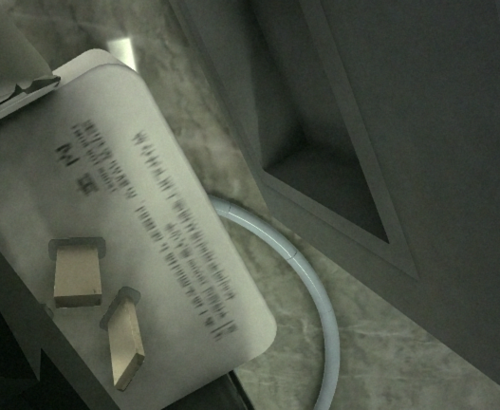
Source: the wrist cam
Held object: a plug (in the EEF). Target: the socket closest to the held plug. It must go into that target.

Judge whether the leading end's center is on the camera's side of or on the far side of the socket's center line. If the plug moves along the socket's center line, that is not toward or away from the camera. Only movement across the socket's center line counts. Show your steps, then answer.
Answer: Leading end at (182, 167), socket at (268, 94)
Gap along the axis ≈ 26.8 mm
Pushed straight in, it lands at (286, 104)
Its miss has a component of 11.4 px towards the camera
Scale that way ≈ 1.56 px/mm
Offset = 11.4 / 1.56 = 7.3 mm
Answer: camera's side
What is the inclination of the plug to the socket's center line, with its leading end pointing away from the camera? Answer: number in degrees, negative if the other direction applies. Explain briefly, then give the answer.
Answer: If it were straight, the plug would be seen about 83° from end-on
It's seen about 87° from end-on
Its rear end leans 87 - 83 = 4° away from the camera, so its leading end points towards the camera
Answer: -4
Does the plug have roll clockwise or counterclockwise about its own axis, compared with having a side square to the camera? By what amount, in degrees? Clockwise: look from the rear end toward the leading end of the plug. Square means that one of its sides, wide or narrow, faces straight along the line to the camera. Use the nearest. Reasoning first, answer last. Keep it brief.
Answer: Across its leading end, its midline runs from (117, 51) to (236, 264)
Square to the camera, that would run from (117, 56) to (246, 276)
So it's rolled about 19° clockwise
Answer: clockwise, 19°
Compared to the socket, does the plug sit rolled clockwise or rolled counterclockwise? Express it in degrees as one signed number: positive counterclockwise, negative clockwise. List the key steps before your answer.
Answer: Across its leading end, its midline runs from (117, 51) to (236, 264)
Matched to the socket, that would run from (118, 52) to (235, 262)
So it's rolled about 2° counterclockwise
Answer: +2
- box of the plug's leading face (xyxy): [108, 46, 284, 332]
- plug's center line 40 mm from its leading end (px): (25, 258)
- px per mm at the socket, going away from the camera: 1.5
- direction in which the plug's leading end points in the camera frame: [0.86, -0.50, -0.05]
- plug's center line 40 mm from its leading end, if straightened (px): (23, 262)
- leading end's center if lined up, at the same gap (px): (169, 153)
